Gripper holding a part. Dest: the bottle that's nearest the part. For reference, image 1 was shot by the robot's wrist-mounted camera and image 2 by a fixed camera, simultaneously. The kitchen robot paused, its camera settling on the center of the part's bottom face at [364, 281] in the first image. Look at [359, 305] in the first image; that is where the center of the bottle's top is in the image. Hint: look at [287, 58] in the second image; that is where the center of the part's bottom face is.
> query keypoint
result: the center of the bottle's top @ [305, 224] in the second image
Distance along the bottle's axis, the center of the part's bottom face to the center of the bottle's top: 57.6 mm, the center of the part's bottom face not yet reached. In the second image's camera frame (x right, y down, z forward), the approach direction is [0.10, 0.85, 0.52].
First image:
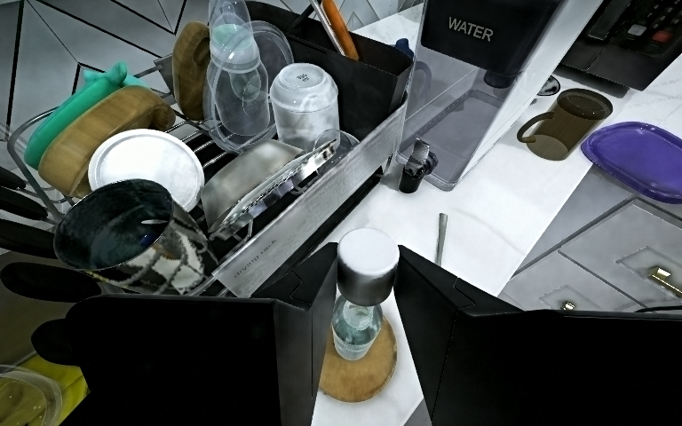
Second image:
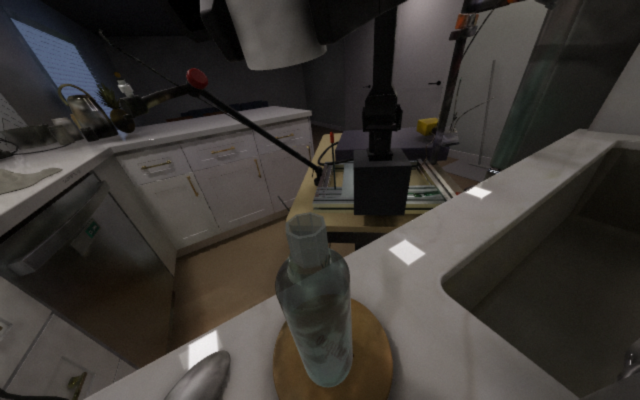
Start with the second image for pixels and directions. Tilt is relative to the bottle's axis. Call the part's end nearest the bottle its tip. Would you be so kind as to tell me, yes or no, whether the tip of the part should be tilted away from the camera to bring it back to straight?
No
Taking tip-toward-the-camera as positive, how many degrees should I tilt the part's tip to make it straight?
13 degrees
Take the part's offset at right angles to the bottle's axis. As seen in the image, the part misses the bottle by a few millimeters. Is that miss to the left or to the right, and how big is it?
To the right, 3.1 mm
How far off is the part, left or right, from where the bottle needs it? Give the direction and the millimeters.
3.1 mm right
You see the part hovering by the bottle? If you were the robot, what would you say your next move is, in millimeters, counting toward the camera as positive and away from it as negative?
+3.7 mm
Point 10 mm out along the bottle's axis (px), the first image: [360, 301]
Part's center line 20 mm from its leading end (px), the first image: [368, 249]
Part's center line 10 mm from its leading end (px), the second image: [276, 11]
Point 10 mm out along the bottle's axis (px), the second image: [301, 204]
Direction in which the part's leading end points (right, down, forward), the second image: [0.15, 0.69, 0.70]
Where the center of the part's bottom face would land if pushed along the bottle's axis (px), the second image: [311, 218]
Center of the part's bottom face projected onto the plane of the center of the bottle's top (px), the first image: [357, 313]
